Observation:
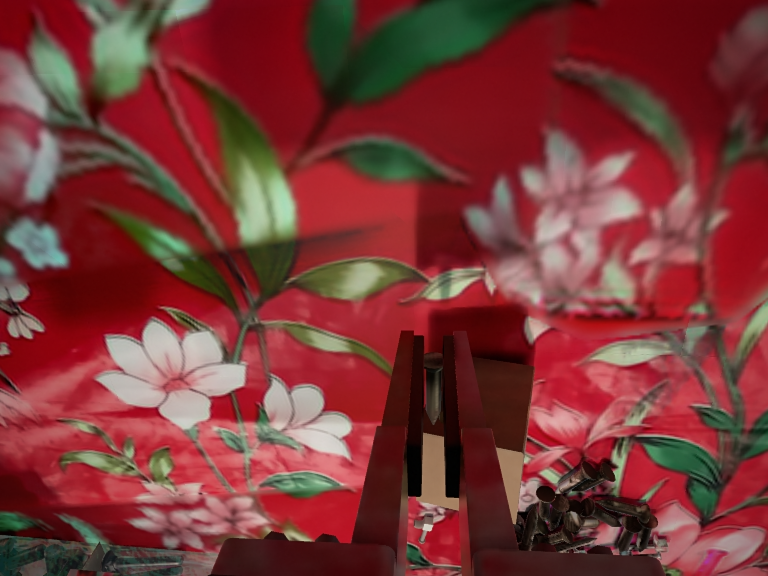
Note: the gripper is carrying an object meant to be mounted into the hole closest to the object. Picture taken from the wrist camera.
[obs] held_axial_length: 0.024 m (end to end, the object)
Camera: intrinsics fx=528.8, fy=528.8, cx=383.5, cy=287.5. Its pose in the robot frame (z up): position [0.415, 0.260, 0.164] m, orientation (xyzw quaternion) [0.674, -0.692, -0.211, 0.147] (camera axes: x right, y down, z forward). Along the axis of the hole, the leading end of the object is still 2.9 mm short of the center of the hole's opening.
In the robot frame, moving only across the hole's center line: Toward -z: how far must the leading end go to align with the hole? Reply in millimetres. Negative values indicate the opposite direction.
6.2
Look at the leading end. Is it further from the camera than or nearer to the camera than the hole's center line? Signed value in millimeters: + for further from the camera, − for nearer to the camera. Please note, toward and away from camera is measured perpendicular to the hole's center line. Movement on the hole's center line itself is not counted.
-6.3
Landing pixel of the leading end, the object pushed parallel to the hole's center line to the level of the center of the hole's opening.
(433, 431)
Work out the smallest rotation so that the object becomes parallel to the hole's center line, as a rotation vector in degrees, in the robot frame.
[0, -1, 0]
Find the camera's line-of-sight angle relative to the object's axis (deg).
48
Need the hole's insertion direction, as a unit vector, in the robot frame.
[-1.00, 0.00, 0.00]
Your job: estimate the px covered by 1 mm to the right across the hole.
3.1
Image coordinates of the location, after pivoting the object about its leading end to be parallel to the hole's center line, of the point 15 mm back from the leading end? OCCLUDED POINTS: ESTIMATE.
(433, 386)
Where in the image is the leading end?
(433, 424)
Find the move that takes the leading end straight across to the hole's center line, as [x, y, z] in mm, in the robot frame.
[0.0, -5.6, -6.2]
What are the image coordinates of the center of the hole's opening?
(450, 417)
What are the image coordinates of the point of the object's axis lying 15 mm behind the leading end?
(433, 385)
